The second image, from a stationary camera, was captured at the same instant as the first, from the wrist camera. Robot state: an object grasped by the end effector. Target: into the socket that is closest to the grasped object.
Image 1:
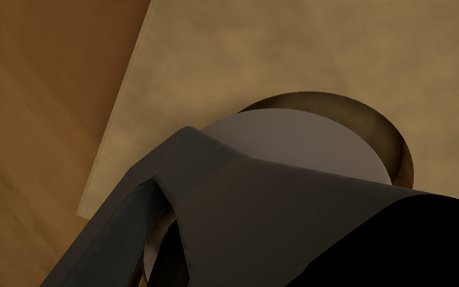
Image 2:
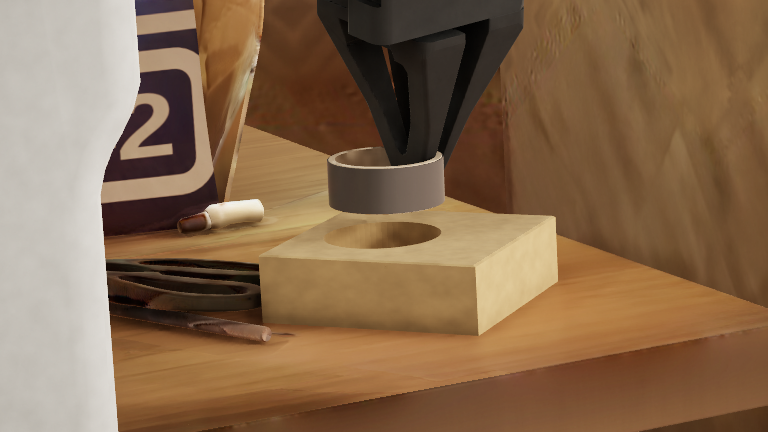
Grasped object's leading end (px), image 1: (275, 208)
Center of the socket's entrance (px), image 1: (304, 185)
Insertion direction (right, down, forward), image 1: [0.09, -0.54, 0.84]
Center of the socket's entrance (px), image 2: (382, 235)
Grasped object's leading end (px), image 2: (386, 202)
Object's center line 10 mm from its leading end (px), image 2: (385, 177)
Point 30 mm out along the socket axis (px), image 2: (378, 158)
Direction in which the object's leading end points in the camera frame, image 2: [0.04, 0.98, 0.21]
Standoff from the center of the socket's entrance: 11.1 mm
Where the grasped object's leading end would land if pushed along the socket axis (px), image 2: (388, 231)
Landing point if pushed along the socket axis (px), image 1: (276, 175)
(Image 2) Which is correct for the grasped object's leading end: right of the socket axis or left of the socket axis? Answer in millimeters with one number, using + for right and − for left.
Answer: 2.4
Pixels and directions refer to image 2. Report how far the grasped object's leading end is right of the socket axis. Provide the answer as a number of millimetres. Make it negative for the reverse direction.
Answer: 2.4
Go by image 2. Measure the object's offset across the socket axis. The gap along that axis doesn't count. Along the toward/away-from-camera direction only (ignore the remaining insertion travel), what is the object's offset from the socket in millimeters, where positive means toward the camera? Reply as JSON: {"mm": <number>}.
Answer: {"mm": -6.3}
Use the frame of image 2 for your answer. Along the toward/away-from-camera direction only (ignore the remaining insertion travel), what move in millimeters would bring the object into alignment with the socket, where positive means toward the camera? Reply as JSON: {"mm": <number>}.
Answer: {"mm": 6.3}
